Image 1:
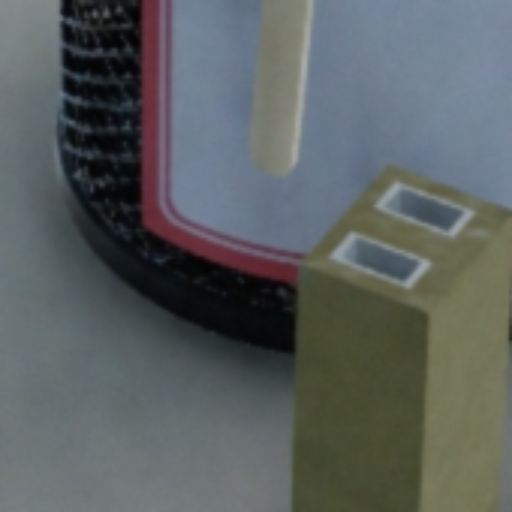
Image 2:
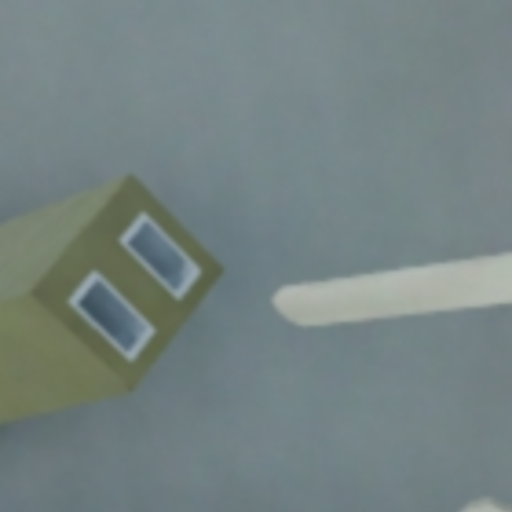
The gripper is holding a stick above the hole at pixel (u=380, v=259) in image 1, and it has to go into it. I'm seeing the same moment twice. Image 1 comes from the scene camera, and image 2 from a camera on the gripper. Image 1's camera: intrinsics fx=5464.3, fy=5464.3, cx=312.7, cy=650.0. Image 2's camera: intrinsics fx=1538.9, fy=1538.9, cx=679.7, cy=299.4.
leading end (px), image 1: (271, 173)
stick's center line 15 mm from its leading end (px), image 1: (282, 63)
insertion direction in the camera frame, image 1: [-0.02, 0.72, 0.70]
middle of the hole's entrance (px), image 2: (161, 256)
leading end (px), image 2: (282, 308)
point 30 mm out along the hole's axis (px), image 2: (310, 207)
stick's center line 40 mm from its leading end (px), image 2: (481, 282)
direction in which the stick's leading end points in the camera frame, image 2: [-0.72, 0.08, 0.68]
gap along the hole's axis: 8.6 mm
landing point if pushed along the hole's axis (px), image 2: (242, 319)
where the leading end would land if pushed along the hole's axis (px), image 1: (269, 230)

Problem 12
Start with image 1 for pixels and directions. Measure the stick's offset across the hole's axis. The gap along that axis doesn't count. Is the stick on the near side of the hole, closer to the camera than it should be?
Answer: No

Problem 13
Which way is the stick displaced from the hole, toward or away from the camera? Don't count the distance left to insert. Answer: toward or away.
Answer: away

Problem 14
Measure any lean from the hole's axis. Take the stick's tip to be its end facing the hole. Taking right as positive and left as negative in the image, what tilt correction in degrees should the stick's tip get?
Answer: 4°

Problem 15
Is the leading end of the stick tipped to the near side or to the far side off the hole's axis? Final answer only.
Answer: near side

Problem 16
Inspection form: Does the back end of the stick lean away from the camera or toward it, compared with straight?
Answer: The back end leans 7° away from the camera.
